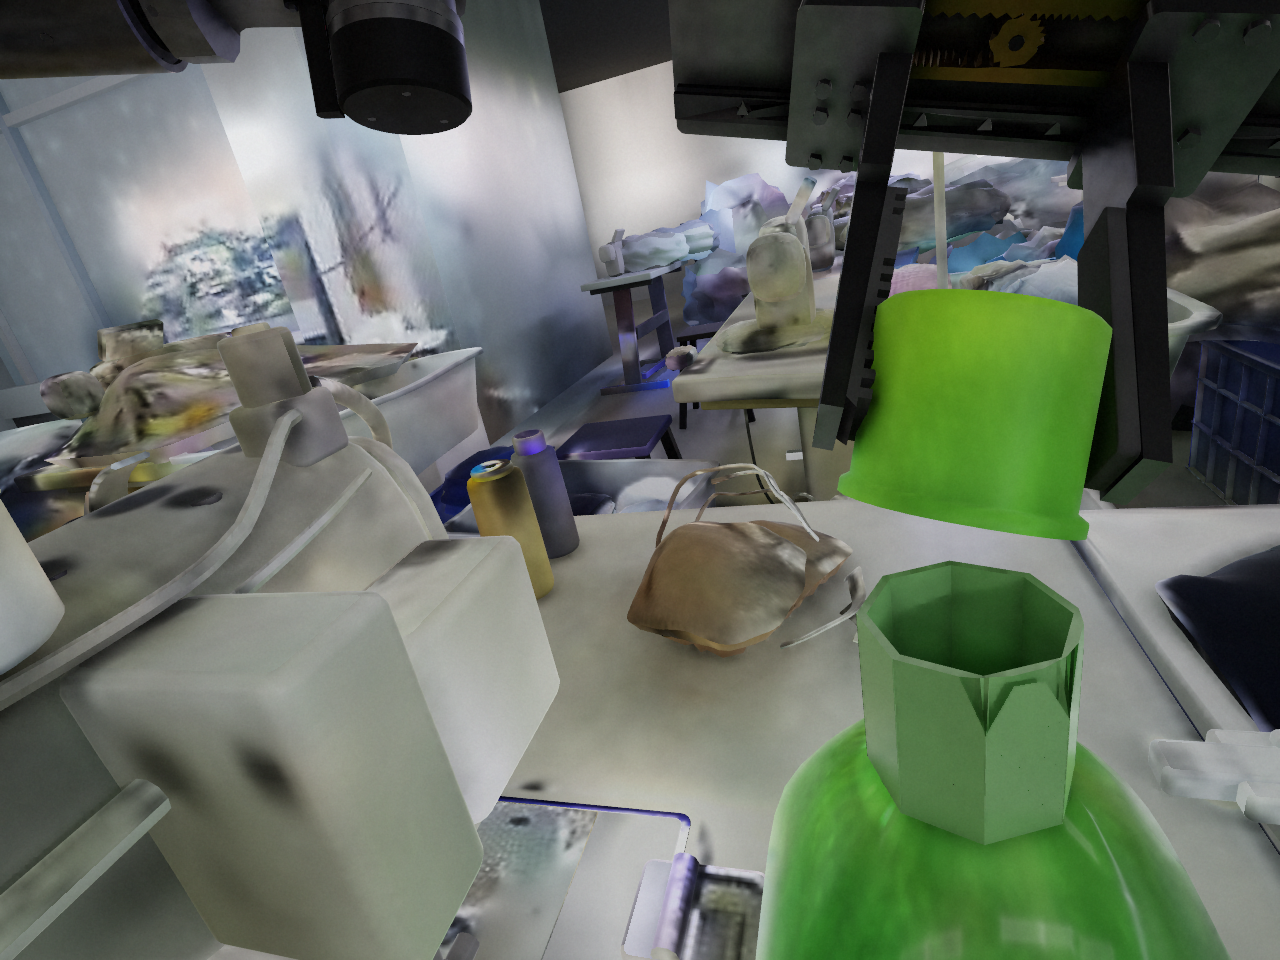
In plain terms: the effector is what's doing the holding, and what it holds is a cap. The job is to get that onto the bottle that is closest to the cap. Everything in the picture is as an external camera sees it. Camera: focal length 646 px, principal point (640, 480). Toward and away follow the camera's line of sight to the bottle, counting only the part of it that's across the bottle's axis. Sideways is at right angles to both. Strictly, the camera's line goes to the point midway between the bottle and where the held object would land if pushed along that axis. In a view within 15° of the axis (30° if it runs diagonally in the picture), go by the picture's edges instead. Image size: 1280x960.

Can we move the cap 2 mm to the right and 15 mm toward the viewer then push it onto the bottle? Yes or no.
No. Swing the cap's tail end 13.7° to the left and 21.3° toward the viewer, pivoting on its leading end. Then make that move, and slide it straight on.
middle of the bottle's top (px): (964, 613)
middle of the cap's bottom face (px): (951, 514)
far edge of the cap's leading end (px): (942, 503)
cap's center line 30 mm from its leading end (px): (997, 330)
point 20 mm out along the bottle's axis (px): (962, 491)
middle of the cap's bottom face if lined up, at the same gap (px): (964, 559)
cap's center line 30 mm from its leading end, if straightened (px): (947, 332)
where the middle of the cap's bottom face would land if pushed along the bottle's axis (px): (952, 562)
